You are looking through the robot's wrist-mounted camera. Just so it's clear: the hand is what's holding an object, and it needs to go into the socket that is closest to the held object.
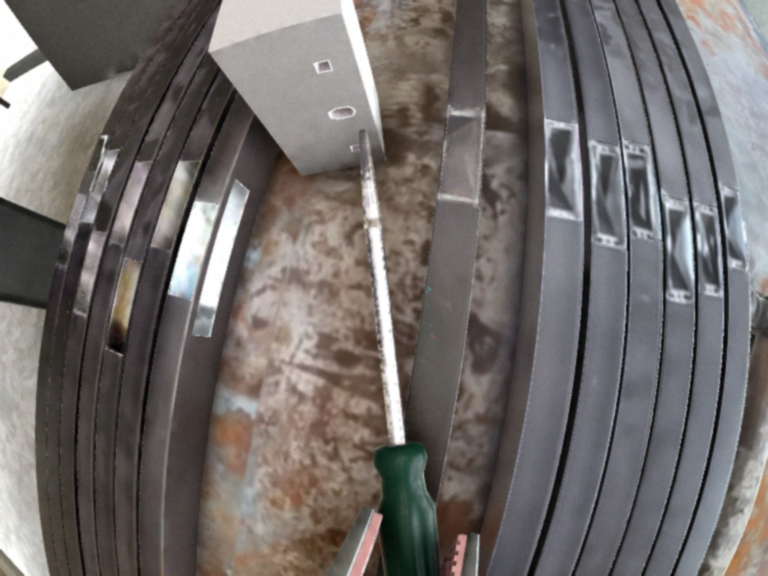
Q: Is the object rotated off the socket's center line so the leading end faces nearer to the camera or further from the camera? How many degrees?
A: further, 2 degrees
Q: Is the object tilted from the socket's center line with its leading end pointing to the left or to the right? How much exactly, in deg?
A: left, 1 degree
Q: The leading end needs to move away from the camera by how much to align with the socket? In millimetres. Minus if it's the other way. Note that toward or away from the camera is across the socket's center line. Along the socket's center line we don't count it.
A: 2.9
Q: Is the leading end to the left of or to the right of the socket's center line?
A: right
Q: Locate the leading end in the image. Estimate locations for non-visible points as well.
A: [362, 129]
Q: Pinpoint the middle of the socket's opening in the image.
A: [342, 113]
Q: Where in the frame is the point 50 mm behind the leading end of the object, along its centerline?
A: [374, 236]
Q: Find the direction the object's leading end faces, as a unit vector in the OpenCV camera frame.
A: [-0.11, -0.97, 0.22]
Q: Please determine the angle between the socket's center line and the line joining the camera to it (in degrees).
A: 51 degrees
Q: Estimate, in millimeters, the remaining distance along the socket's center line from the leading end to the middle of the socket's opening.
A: 12.5 mm
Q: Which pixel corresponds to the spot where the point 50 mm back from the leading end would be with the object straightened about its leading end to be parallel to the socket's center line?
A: [373, 238]
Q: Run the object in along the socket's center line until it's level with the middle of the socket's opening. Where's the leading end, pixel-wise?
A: [360, 107]
